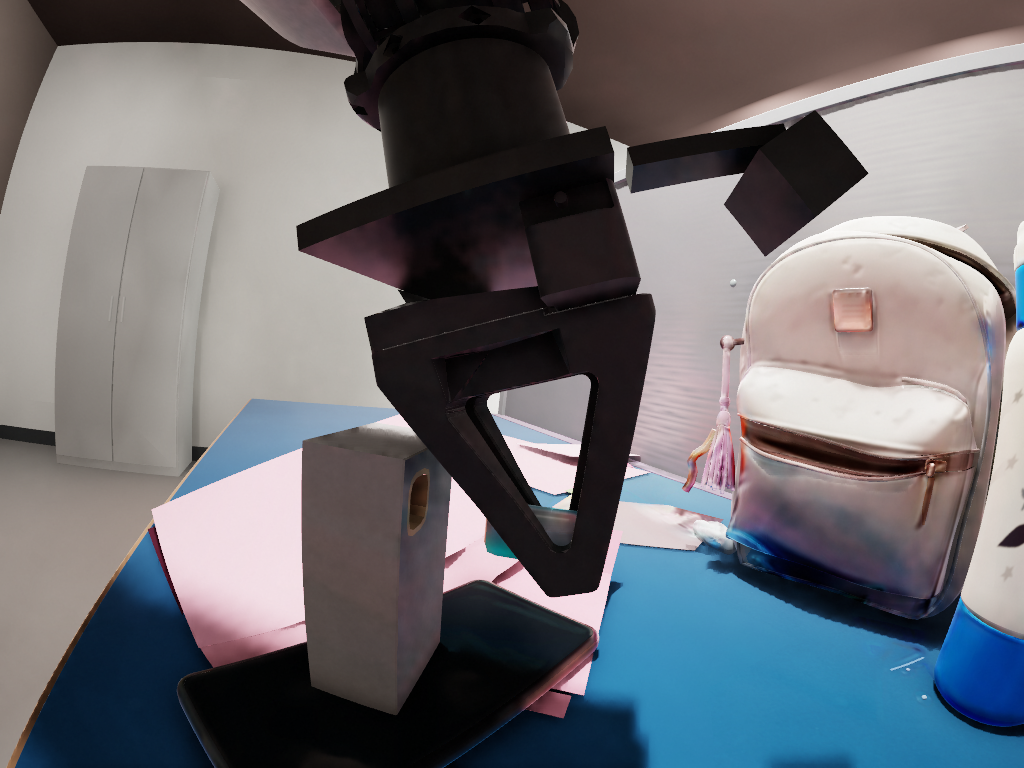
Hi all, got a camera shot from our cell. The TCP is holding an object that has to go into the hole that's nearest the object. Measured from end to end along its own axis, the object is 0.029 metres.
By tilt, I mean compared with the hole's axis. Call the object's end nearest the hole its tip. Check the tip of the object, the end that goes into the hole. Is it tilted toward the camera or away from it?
Away from it
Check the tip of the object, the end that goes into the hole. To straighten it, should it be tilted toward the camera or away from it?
Toward the camera
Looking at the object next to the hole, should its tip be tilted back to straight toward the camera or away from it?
Its tip should be tilted back toward the camera.
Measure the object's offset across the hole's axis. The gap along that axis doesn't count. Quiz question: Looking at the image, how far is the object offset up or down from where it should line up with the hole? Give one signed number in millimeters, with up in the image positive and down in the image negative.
-4 mm
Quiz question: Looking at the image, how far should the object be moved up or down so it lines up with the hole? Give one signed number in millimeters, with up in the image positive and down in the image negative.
+4 mm
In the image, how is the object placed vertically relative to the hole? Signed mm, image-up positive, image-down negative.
-4 mm
